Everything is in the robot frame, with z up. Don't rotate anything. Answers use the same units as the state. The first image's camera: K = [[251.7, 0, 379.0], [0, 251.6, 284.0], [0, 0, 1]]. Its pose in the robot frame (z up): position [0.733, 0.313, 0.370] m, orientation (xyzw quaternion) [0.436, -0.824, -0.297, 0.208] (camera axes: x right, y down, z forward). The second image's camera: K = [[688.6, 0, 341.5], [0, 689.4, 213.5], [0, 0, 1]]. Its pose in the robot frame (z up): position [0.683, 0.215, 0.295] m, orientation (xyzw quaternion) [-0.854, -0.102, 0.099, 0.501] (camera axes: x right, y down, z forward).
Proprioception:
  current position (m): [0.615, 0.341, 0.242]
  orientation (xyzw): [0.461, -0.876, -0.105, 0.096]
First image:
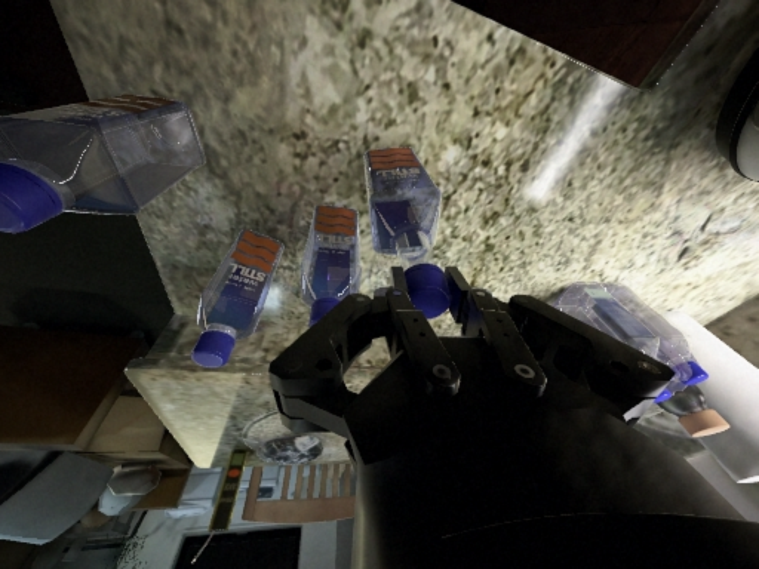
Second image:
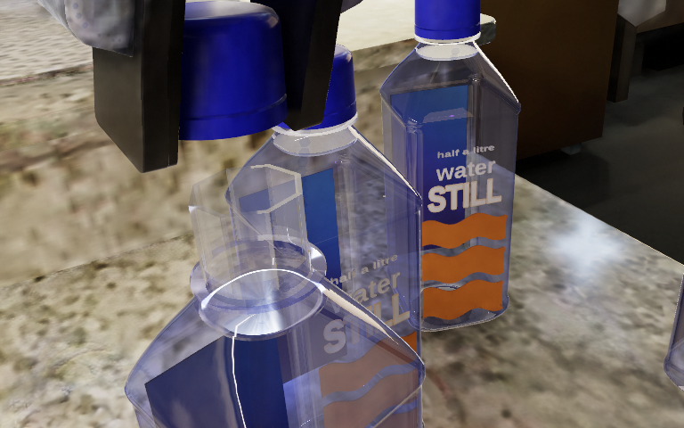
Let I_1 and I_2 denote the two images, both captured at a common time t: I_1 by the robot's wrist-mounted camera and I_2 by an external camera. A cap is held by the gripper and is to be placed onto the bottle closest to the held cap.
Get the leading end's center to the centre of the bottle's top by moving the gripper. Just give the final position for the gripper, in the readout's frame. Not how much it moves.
[0.621, 0.339, 0.226]
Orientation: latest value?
[0.461, -0.876, -0.105, 0.096]
